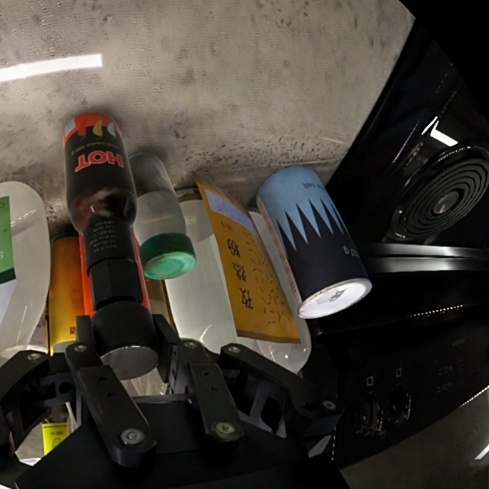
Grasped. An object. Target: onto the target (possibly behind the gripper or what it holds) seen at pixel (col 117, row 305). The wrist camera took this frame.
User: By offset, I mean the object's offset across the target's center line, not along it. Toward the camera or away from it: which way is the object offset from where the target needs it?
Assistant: Toward
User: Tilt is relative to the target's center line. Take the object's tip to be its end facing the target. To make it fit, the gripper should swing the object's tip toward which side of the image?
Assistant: Right
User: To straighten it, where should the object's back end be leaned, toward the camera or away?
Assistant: It should be leaned away from the camera.
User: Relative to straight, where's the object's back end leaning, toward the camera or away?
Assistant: It's leaning toward the camera.
